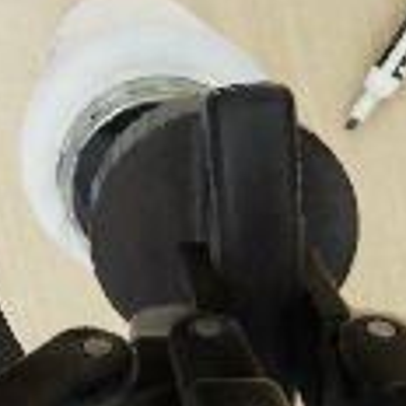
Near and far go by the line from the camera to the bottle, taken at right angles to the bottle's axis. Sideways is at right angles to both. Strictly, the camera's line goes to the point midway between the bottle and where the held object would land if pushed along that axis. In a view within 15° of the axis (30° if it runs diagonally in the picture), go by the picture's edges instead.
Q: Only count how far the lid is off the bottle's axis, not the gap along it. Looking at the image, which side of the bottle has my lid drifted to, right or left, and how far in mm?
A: Right, 11.0 mm
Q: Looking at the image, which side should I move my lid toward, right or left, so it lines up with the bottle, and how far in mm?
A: Left, 11.0 mm
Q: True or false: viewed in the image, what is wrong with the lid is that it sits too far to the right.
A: True
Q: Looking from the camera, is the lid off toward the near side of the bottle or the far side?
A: Far side
